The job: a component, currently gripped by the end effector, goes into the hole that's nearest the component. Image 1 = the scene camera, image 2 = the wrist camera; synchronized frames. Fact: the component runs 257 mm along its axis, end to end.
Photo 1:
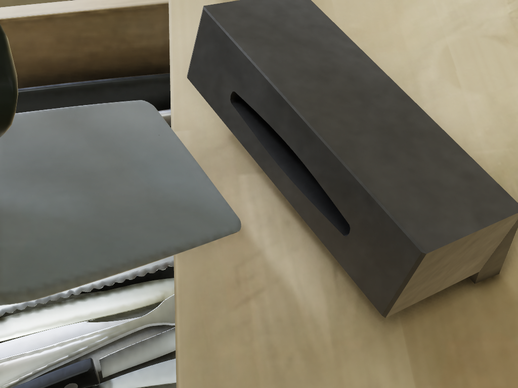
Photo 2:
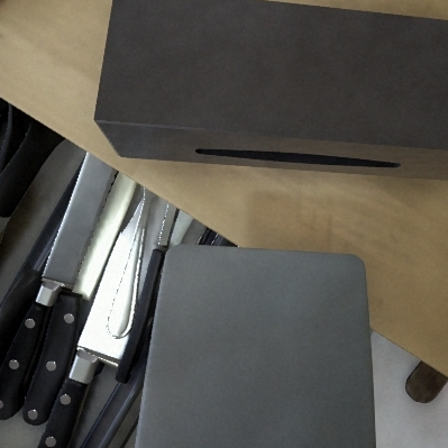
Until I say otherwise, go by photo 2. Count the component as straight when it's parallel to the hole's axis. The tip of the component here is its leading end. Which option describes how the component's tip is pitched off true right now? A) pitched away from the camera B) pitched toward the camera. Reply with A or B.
A
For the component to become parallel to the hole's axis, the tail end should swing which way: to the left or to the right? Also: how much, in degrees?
left, 0.3 degrees
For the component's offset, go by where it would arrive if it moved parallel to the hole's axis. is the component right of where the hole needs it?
no
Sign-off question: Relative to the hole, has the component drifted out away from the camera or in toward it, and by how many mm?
In toward the camera, 2 mm
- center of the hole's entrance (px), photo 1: (286, 159)
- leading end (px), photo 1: (194, 159)
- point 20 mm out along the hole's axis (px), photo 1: (230, 176)
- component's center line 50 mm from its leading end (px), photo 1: (22, 198)
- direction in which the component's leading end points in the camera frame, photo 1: [0.78, -0.22, 0.59]
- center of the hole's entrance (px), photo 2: (300, 158)
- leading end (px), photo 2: (267, 248)
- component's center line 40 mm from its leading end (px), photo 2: (260, 411)
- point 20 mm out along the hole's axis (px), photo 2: (298, 226)
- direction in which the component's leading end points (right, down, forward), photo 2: [0.03, -0.94, 0.34]
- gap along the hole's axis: 27 mm
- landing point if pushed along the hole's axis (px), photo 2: (271, 155)
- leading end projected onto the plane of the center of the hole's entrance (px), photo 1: (271, 137)
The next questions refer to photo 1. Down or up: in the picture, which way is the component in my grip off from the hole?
up
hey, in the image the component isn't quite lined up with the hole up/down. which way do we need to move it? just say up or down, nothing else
down
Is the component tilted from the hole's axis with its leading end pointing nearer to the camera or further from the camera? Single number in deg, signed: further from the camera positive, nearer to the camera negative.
2.9
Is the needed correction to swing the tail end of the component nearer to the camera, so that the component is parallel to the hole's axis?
no
